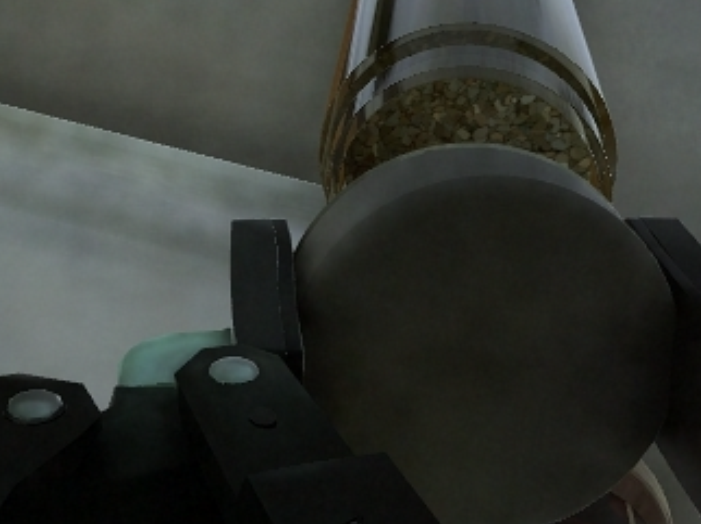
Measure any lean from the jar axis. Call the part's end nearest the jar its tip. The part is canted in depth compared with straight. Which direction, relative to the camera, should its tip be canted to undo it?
Toward the camera
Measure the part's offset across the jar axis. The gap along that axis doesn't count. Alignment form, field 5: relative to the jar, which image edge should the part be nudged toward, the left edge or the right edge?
Right edge
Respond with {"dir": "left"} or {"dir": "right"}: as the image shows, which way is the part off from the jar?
{"dir": "left"}
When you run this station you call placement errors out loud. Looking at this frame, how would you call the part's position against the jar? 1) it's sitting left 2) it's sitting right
1
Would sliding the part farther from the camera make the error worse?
Yes
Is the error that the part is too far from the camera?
Yes
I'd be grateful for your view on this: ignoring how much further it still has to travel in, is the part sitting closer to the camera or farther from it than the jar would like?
farther
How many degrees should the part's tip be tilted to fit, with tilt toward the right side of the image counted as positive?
11°
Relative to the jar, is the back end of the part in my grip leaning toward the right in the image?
Yes
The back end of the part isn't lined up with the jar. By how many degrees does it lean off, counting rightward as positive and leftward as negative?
+11°
